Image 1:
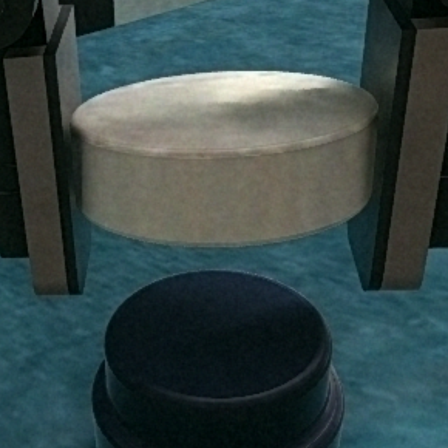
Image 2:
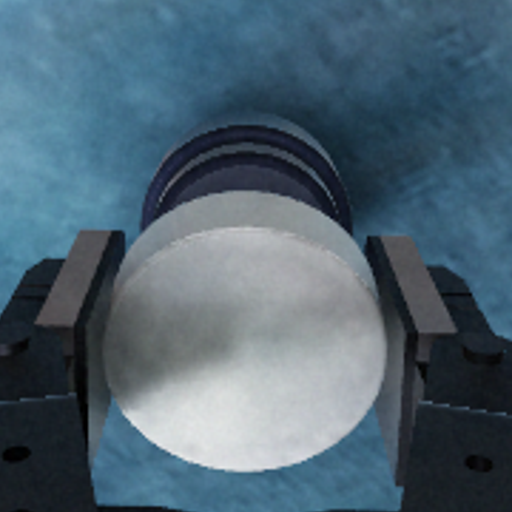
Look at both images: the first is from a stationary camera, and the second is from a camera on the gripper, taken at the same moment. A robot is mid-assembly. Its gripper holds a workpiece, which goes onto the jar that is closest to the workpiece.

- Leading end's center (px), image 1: (218, 192)
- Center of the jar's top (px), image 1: (215, 329)
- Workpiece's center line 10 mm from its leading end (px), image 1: (218, 123)
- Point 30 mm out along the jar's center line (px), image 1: (217, 157)
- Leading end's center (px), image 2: (244, 309)
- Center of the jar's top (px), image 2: (246, 250)
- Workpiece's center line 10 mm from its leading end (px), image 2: (244, 347)
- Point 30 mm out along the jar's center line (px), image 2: (246, 313)
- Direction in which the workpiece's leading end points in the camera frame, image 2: [0.01, -0.35, 0.94]
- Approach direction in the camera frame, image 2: [0.01, -0.16, 0.99]
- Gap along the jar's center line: 0.0233 m
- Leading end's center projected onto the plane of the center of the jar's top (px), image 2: (245, 261)
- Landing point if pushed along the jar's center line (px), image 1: (215, 321)
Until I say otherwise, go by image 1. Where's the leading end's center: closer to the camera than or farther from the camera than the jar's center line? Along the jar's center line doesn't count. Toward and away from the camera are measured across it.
Farther
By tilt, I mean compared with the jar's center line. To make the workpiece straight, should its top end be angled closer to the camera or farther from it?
It should be angled closer to the camera.
